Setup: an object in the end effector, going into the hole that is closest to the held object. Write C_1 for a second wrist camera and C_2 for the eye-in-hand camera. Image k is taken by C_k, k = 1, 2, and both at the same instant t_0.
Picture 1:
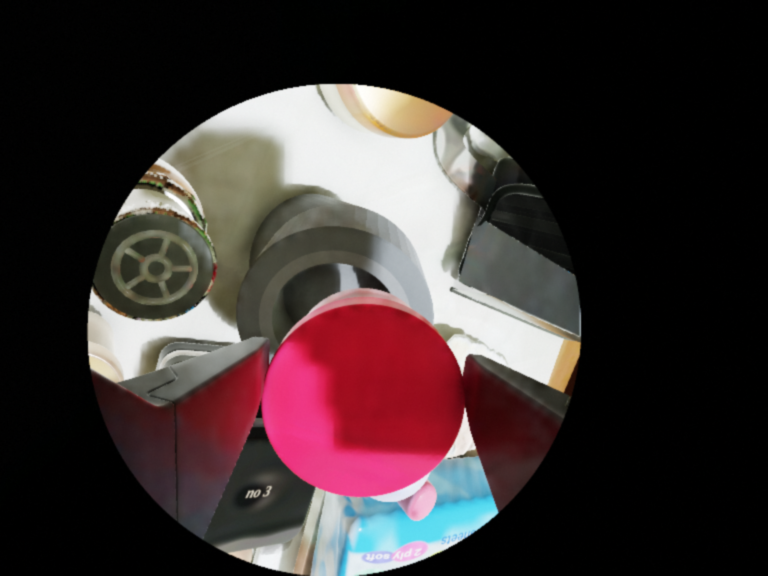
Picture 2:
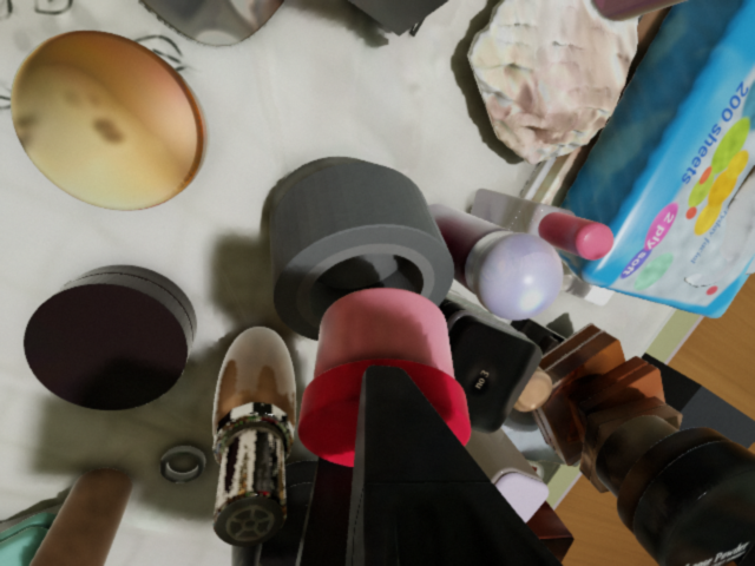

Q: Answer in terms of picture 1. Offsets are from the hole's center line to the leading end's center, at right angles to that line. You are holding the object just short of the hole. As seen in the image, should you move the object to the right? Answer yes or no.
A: No
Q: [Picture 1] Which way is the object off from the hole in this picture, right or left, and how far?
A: Right, 11.4 mm
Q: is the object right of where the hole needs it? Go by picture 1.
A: yes
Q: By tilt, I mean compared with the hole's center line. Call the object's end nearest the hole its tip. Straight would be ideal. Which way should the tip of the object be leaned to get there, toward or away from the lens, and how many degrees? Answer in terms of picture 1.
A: Toward the lens, 13°
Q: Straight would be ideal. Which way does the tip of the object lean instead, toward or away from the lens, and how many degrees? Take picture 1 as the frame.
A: Away from the lens, 13°
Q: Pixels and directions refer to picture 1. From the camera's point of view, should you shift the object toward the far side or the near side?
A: The far side
